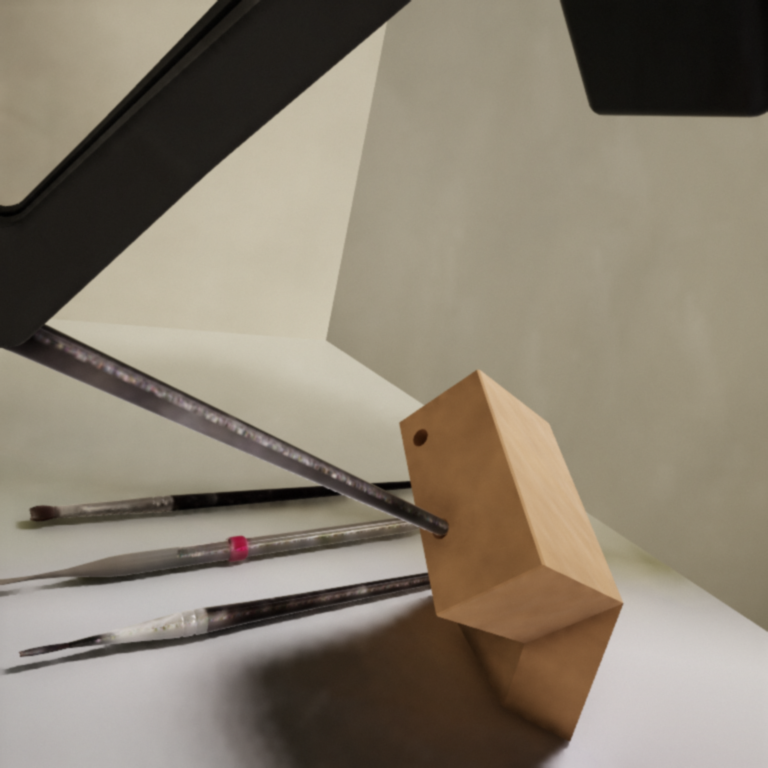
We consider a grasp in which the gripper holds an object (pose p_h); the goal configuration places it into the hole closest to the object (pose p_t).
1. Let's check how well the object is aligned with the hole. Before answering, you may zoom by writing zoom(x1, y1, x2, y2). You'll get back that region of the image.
zoom(350, 450, 530, 630)
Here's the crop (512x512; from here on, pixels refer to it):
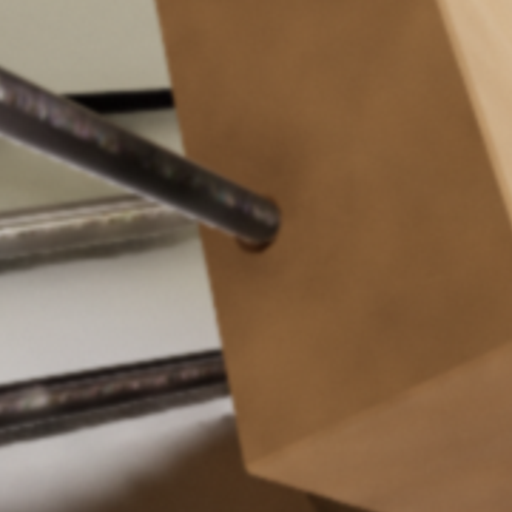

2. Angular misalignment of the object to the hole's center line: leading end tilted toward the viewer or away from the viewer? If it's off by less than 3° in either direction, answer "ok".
ok

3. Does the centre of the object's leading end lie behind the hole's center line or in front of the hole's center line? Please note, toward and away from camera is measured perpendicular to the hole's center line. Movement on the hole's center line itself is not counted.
In front

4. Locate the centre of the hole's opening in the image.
(257, 224)

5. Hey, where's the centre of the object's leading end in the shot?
(271, 225)

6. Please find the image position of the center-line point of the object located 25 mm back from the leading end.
(62, 129)

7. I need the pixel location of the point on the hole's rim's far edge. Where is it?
(236, 214)

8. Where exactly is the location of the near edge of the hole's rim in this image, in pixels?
(278, 233)

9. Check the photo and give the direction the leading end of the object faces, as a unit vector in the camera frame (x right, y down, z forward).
[0.66, 0.43, 0.62]

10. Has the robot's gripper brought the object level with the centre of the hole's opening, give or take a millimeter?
No

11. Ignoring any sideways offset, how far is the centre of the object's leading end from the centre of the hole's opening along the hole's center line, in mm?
6.0 mm

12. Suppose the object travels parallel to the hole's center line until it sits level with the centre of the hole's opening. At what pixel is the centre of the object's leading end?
(315, 246)
